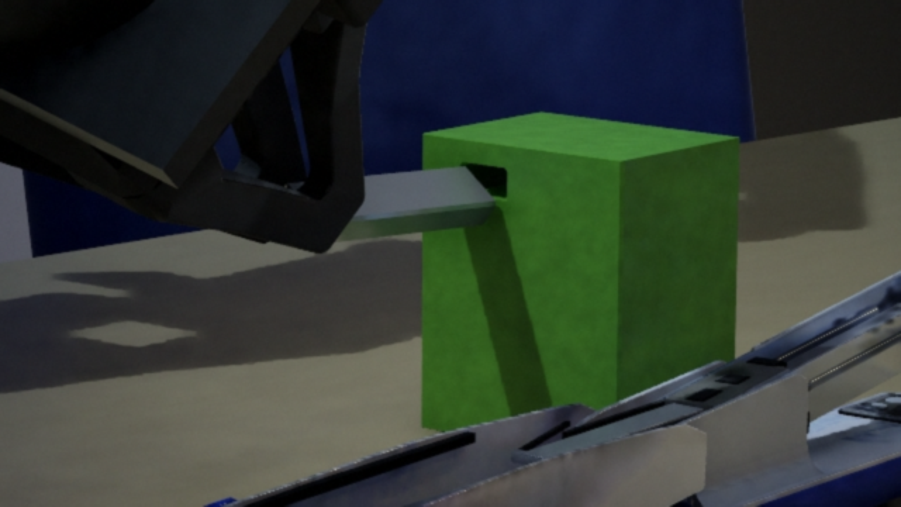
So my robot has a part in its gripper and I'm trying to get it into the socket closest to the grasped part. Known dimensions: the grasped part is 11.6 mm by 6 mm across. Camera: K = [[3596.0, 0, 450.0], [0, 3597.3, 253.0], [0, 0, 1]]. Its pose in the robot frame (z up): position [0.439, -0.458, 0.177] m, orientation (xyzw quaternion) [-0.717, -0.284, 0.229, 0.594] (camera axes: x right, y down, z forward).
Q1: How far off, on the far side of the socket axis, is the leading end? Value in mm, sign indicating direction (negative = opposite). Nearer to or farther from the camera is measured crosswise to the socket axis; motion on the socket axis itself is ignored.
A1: 2.3
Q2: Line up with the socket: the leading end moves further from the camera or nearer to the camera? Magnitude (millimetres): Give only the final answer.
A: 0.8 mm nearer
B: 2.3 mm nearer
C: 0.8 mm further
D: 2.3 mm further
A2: B
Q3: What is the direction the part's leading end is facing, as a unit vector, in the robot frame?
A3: [-0.05, 1.00, -0.06]
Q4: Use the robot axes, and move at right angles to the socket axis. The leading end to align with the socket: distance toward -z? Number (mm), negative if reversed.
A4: -2.7
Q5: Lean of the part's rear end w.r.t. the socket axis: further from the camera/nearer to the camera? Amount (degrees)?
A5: 0.7° nearer
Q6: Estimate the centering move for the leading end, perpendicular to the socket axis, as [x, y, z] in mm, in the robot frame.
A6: [1.6, 0.1, 2.7]
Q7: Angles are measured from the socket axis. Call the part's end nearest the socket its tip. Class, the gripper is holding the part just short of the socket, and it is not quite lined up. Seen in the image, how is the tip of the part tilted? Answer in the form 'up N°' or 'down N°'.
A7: down 3.5°
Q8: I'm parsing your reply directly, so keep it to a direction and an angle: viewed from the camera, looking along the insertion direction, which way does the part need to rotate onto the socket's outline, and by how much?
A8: counterclockwise 36.1°
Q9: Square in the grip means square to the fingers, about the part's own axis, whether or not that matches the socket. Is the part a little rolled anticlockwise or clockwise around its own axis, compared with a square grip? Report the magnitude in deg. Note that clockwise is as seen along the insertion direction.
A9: 22.1° clockwise
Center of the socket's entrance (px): (483, 181)
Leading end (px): (473, 194)
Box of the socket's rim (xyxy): [459, 161, 507, 201]
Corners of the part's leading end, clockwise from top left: (463, 164), (497, 203), (483, 225), (448, 186)
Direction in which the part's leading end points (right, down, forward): [0.64, -0.08, 0.76]
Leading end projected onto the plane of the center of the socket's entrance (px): (476, 193)
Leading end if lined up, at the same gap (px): (479, 182)
